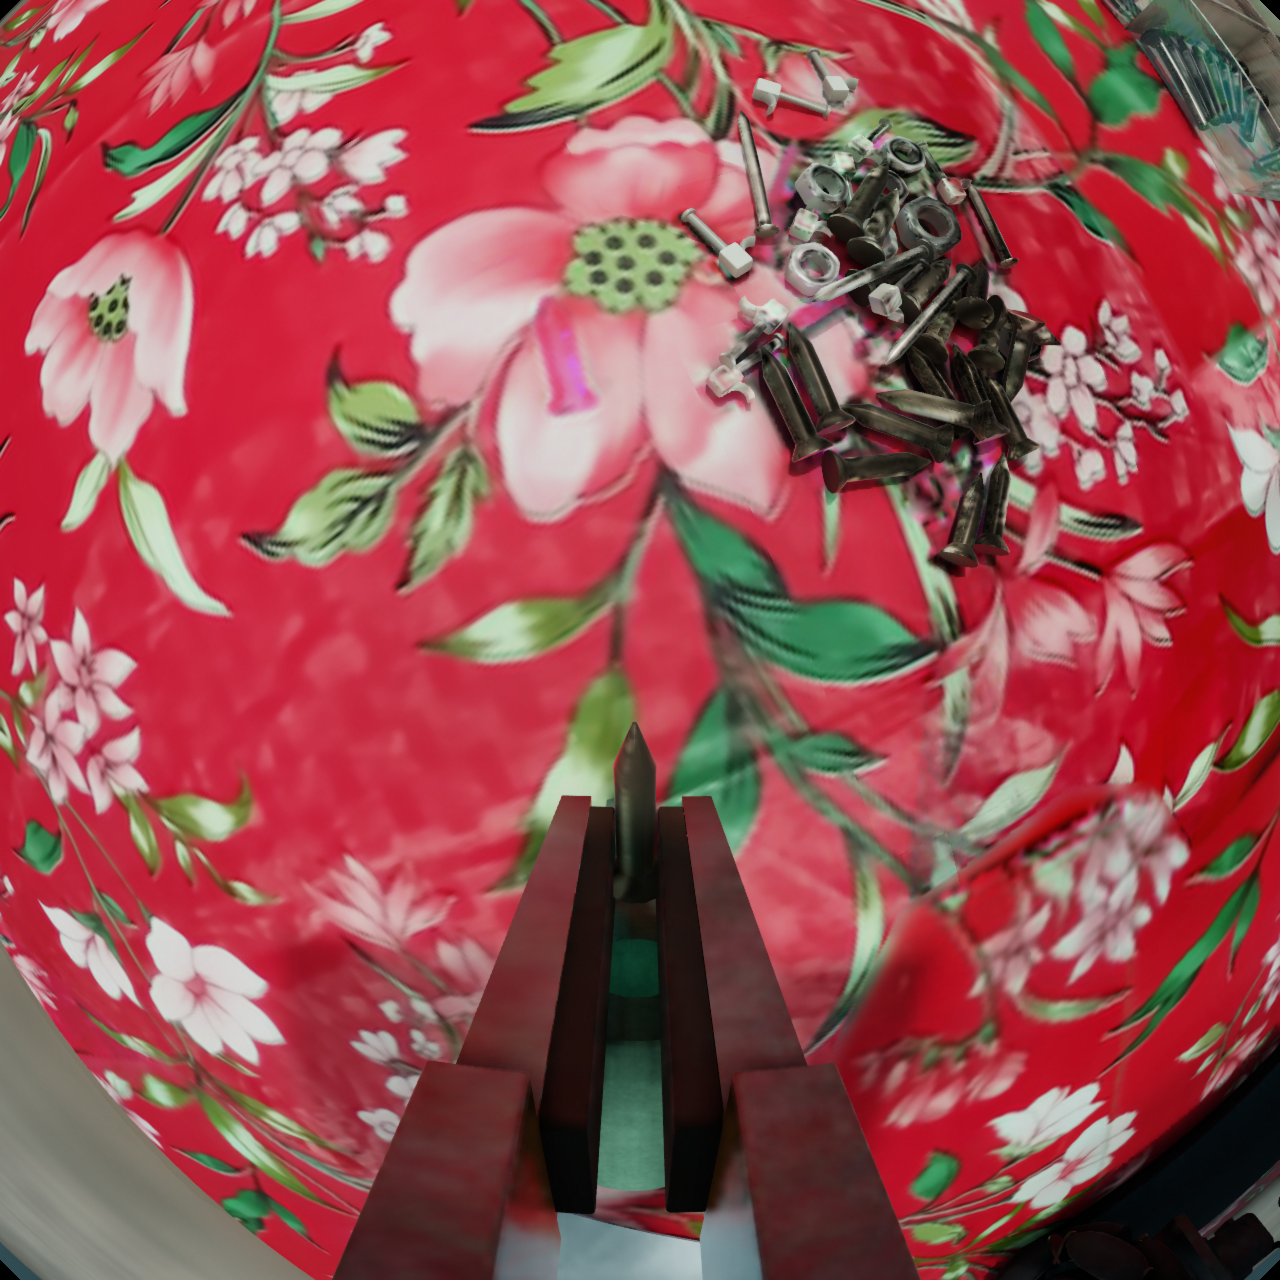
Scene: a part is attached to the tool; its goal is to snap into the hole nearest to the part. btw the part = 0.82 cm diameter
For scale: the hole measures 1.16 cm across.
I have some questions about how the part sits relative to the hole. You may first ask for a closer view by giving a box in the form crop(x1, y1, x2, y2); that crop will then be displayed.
crop(330, 570, 870, 1110)
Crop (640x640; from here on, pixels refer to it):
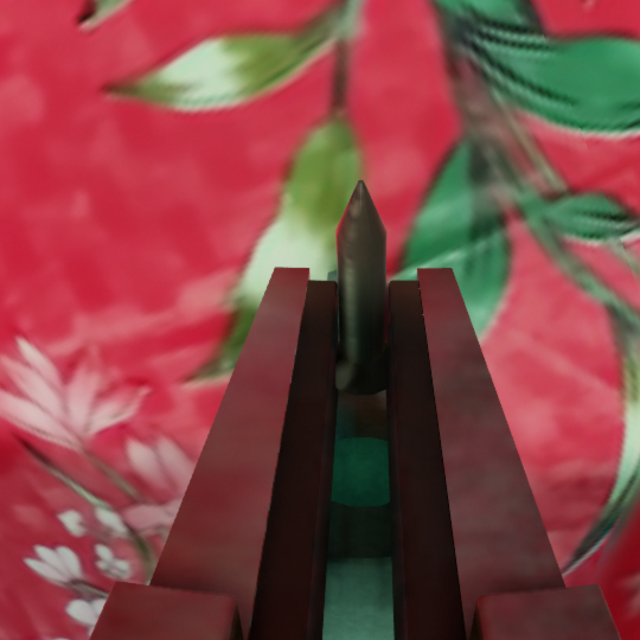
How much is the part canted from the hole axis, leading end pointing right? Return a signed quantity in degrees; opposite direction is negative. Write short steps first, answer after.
Leading end at [362, 365]
20 mm back along its center line: [361, 219]
If it were straight, that would be at [365, 185]
The difference has a component of 3.3 px left
At about 10.81 px/mm, that's 3.3 / 10.81 = 0.3 mm
Its rear end leans asin(0.3 / 20) = 1° that way, so its leading end points right
Final answer: 1
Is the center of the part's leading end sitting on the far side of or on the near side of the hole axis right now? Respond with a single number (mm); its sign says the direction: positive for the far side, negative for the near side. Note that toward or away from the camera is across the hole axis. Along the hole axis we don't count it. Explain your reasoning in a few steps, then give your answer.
Leading end at [362, 365], hole at [362, 470]
Gap along the axis ≈ 6.9 mm
Pushed straight in, it lands at [361, 419]
Its miss has a component of 50.8 px to the far side
Scale that way ≈ 5.46 px/mm
Offset = 50.8 / 5.46 = 9.3 mm
Final answer: 9.3
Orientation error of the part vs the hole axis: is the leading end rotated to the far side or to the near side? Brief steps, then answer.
If it were straight, the part would be seen about 60° from end-on
It's seen about 40° from end-on
Its rear end leans 60 - 40 = 20° to the near side, so its leading end points to the far side
Final answer: far side
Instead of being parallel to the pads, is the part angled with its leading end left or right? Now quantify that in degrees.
right, 1 degree
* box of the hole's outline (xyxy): [303, 437, 421, 506]
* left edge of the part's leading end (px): [323, 365]
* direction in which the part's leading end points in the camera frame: [0.00, 0.89, 0.46]
